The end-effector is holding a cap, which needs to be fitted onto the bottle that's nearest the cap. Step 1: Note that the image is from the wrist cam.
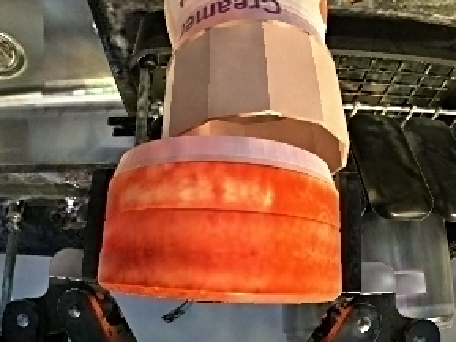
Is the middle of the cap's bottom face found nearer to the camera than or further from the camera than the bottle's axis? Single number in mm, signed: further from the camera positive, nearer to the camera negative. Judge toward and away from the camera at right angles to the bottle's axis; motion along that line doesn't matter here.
-7.4
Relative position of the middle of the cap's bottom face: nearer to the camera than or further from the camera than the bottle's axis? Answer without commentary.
nearer
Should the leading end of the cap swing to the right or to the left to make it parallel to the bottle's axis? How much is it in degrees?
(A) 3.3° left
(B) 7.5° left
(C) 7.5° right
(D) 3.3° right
A
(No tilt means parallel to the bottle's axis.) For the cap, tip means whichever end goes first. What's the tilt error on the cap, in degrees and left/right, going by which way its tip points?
3.3° right
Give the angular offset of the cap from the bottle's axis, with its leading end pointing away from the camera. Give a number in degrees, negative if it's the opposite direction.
-8.0
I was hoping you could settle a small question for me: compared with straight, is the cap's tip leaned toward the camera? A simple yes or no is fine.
Yes
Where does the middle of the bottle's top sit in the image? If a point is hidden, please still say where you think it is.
(255, 163)
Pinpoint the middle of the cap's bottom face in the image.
(224, 173)
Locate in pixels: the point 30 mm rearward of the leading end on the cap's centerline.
(219, 269)
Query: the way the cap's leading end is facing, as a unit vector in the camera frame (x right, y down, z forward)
[0.05, -0.97, 0.25]
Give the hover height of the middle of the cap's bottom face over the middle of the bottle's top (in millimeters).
7.0 mm
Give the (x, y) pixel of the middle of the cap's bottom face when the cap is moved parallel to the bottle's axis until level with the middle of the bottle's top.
(224, 154)
